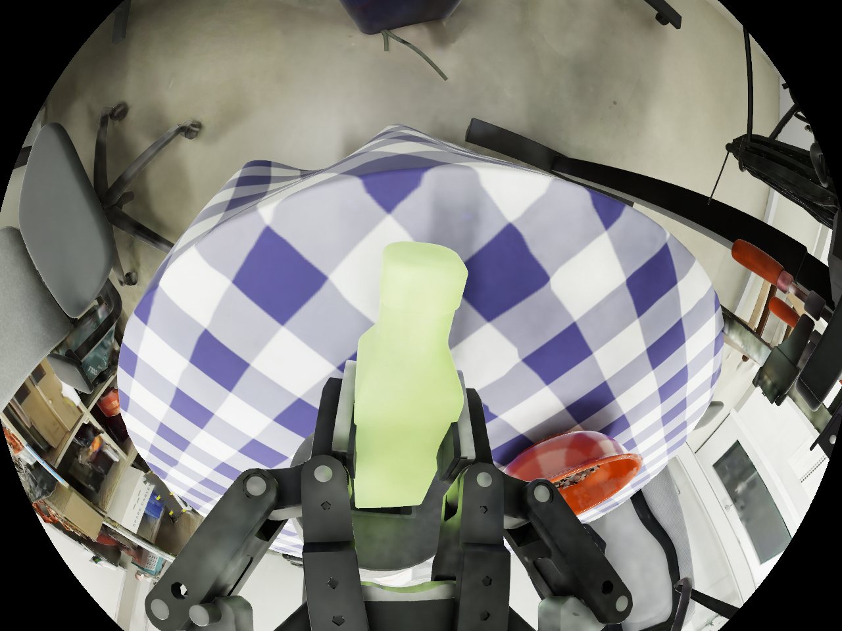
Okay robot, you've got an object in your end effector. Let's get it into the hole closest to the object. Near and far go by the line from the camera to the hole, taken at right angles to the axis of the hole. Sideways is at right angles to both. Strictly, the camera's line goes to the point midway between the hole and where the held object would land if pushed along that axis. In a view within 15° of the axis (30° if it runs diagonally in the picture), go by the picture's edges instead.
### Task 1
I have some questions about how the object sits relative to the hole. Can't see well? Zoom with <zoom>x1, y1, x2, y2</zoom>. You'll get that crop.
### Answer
<zoom>240, 330, 500, 590</zoom>
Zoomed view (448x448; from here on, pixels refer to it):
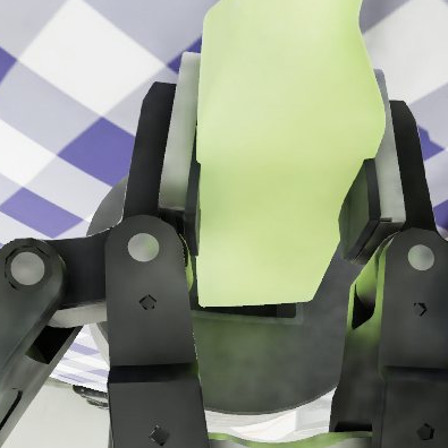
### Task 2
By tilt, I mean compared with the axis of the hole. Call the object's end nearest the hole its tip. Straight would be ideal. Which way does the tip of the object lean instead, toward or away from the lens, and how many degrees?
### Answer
Away from the lens, 4°
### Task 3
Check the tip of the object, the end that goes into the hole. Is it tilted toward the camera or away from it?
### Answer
Away from it
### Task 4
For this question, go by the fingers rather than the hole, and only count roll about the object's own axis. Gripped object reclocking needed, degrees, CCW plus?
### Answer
-6°
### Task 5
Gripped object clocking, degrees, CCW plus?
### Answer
+6°
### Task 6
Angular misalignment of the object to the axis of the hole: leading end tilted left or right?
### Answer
Right
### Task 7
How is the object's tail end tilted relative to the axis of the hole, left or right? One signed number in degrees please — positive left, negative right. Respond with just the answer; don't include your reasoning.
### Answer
+8
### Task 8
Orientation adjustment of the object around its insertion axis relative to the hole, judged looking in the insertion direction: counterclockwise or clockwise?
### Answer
clockwise
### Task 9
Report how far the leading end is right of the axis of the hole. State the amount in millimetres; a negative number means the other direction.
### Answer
+2.1
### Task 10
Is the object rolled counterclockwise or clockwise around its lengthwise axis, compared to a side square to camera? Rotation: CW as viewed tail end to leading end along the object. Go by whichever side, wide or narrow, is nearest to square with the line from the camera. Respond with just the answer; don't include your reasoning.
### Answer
Counterclockwise
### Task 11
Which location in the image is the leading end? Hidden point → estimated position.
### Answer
(250, 262)
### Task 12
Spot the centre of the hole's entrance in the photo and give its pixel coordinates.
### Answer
(239, 267)
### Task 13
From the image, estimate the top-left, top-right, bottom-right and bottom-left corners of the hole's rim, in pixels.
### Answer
(187, 214), (292, 229), (297, 319), (179, 308)
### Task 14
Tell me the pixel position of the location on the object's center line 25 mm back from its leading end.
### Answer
(257, 222)
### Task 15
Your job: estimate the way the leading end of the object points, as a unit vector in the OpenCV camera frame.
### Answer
[-0.16, 0.84, 0.52]
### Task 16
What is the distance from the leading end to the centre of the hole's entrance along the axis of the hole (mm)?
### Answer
5.7
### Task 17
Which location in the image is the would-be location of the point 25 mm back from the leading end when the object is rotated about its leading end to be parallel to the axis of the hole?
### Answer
(273, 224)
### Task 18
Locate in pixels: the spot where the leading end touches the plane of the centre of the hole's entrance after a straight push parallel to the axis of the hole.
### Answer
(246, 269)
